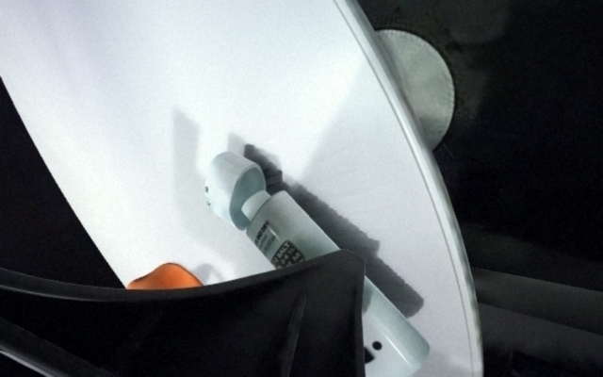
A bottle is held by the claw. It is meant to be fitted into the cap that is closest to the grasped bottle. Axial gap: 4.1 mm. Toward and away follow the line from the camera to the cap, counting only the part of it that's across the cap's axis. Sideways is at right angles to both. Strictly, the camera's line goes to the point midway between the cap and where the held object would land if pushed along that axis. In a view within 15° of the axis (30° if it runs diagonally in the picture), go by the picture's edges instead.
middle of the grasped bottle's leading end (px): (254, 201)
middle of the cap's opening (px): (248, 198)
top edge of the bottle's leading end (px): (265, 190)
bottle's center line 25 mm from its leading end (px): (281, 232)
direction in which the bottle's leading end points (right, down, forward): [-0.67, -0.68, 0.30]
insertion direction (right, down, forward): [-0.81, -0.40, 0.43]
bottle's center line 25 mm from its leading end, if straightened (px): (287, 220)
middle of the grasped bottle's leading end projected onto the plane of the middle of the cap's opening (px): (249, 198)
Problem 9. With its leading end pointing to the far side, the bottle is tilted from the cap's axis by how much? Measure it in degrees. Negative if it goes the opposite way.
-9.6
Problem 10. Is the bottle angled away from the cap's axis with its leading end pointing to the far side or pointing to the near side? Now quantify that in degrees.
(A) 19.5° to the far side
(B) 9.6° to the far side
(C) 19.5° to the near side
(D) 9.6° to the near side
D
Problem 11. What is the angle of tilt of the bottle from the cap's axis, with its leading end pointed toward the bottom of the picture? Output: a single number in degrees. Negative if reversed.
-16.8
